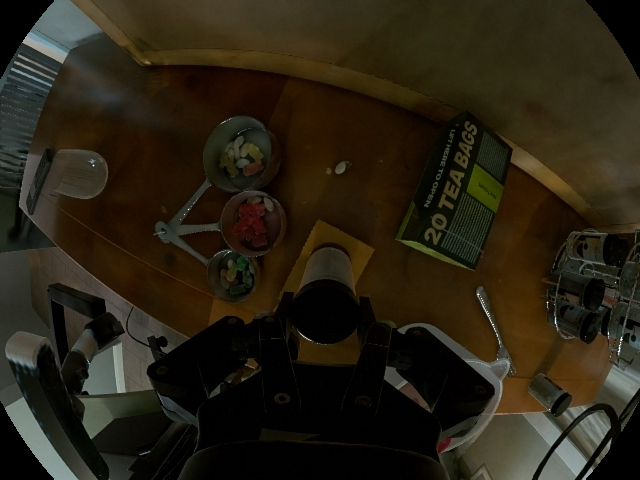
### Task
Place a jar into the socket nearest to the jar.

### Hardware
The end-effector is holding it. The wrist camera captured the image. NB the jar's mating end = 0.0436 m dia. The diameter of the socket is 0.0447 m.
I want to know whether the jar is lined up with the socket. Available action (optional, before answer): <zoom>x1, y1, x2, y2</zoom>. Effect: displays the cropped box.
<zoom>280, 210, 400, 330</zoom>
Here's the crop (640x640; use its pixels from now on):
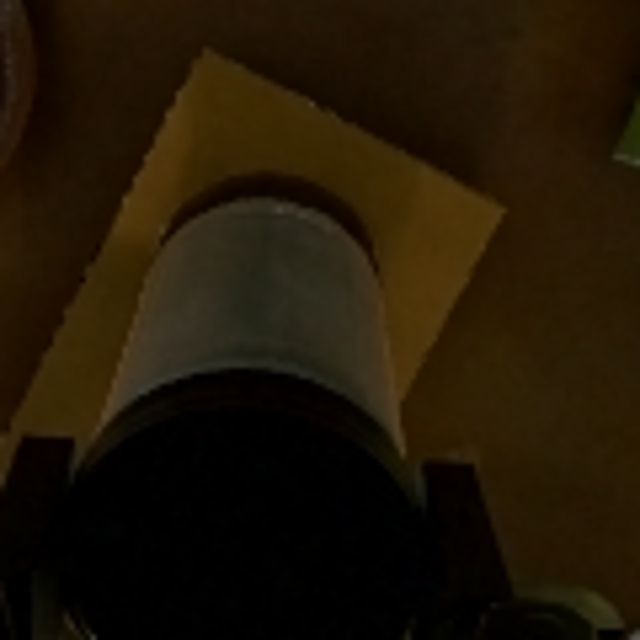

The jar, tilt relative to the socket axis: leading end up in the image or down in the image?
Up

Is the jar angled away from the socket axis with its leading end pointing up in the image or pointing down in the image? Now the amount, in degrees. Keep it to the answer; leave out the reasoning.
11 deg up
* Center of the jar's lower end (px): (262, 310)
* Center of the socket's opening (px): (265, 290)
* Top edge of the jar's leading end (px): (262, 197)
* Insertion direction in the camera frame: [0.05, -0.06, 1.00]
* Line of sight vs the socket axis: 9 deg
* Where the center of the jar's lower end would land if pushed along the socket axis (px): (262, 303)
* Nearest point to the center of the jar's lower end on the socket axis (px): (264, 297)
